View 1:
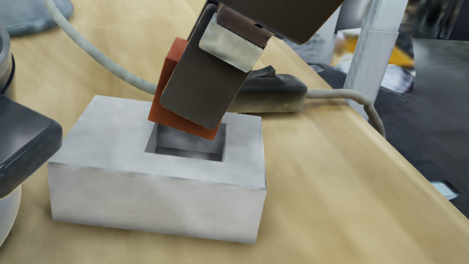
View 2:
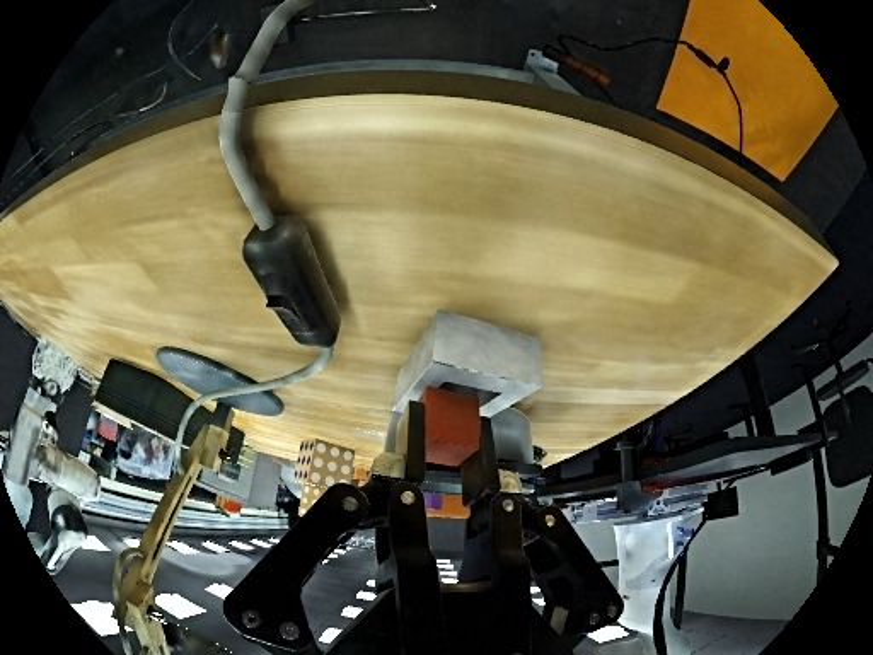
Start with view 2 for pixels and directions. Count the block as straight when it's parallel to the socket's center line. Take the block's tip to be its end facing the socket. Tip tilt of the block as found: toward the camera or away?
As found, the tip is tilted 12° away from the camera.

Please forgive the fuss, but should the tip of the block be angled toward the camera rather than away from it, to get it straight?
Yes

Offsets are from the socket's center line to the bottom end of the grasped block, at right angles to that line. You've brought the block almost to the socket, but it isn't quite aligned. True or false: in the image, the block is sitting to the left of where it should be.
True

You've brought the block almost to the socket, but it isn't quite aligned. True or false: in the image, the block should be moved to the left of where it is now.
False

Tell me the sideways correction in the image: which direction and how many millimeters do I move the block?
Right, 8.4 mm

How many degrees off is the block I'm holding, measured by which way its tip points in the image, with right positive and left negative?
-3°

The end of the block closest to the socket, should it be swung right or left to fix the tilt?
It should be swung right.

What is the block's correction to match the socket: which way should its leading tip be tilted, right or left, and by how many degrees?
Right, 3 degrees
